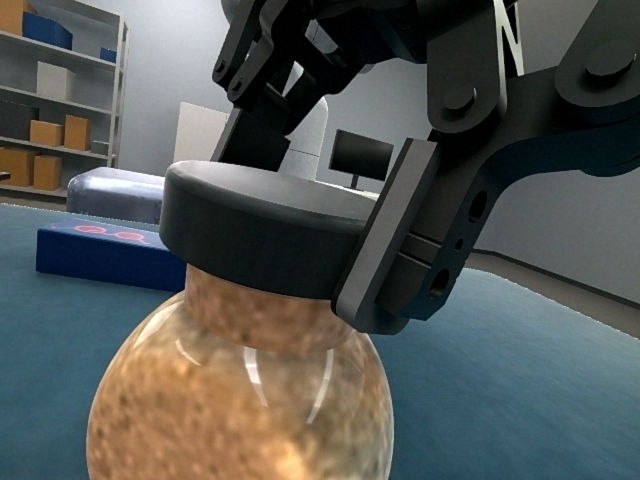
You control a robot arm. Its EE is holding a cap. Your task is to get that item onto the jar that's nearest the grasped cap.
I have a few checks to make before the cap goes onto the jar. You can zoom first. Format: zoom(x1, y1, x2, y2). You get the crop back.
zoom(40, 90, 420, 470)
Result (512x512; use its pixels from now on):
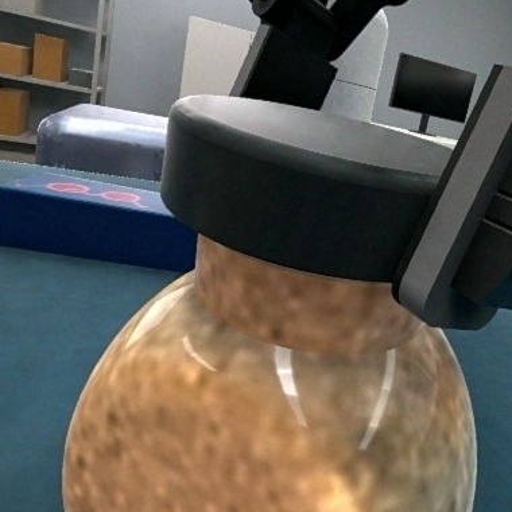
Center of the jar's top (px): (326, 232)
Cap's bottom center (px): (328, 209)
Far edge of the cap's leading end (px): (335, 176)
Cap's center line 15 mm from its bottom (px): (344, 140)
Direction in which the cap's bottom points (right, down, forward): [-0.24, 0.94, 0.26]
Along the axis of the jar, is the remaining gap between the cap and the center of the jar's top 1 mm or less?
No
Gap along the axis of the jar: 7 mm
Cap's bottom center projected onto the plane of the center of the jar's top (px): (322, 239)
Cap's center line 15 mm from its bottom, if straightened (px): (342, 139)
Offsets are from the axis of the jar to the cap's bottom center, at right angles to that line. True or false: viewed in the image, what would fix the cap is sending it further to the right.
True
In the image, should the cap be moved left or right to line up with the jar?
Right
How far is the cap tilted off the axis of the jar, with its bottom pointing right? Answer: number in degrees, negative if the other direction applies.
-1
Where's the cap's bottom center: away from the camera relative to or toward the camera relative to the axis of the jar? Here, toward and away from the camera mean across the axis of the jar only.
Toward
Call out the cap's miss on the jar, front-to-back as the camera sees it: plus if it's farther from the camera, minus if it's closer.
-6 mm
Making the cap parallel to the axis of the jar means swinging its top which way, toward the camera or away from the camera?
Away
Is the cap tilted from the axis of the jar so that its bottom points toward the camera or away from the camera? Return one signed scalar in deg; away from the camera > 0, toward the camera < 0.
3
